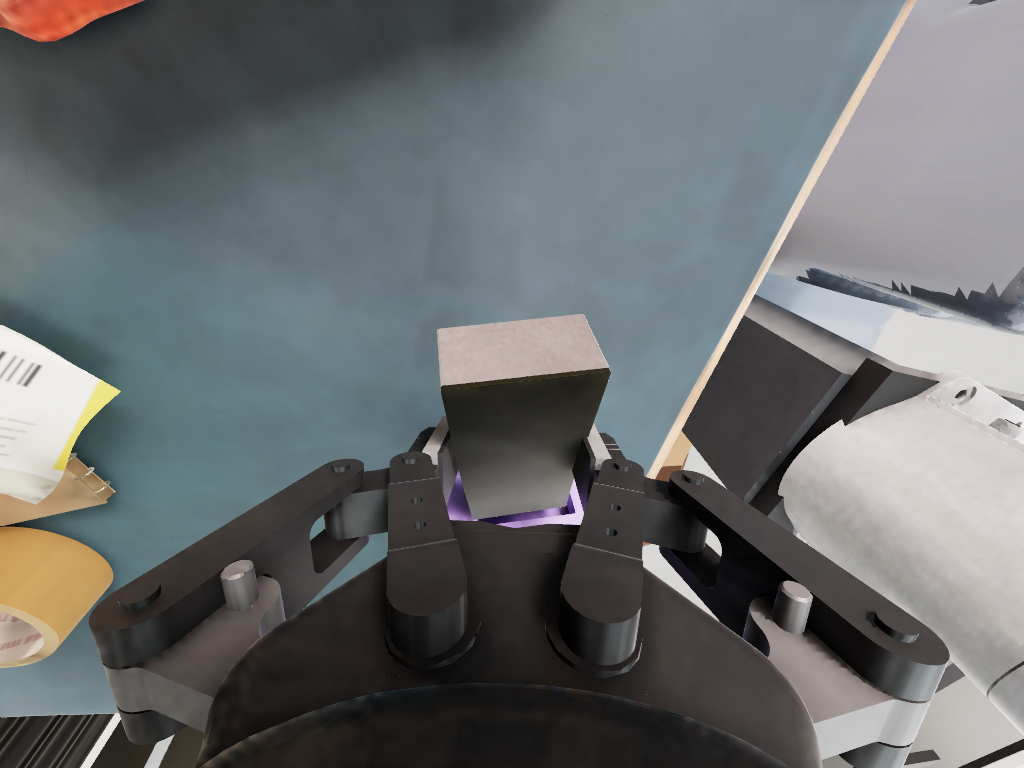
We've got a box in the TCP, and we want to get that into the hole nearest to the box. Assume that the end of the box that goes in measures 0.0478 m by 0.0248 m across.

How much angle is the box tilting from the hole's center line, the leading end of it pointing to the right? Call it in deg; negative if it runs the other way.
-1
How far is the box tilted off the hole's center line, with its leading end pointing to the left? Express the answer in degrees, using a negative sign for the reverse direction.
+1
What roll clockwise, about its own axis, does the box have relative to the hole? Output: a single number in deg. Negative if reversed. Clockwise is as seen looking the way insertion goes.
-1
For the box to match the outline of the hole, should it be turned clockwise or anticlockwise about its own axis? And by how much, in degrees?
Clockwise, 1 degree
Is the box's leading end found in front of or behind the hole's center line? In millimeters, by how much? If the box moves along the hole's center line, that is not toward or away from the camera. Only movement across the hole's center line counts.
Behind, 1.7 mm
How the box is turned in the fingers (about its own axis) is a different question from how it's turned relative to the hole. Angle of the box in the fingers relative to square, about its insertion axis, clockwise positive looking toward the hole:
-10°
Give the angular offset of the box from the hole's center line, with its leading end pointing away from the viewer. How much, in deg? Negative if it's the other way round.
0
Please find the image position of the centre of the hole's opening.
(522, 493)
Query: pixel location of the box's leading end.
(516, 489)
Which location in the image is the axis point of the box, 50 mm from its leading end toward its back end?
(517, 444)
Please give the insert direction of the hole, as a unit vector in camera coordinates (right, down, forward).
[0.02, 0.60, 0.80]
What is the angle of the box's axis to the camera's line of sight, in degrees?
21 degrees
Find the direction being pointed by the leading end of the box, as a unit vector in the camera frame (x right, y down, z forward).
[0.00, 0.60, 0.80]
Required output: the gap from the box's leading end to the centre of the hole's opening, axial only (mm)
1.4 mm
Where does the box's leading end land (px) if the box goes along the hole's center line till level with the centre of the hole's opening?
(516, 490)
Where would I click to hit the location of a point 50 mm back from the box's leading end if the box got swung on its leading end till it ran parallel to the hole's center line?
(515, 444)
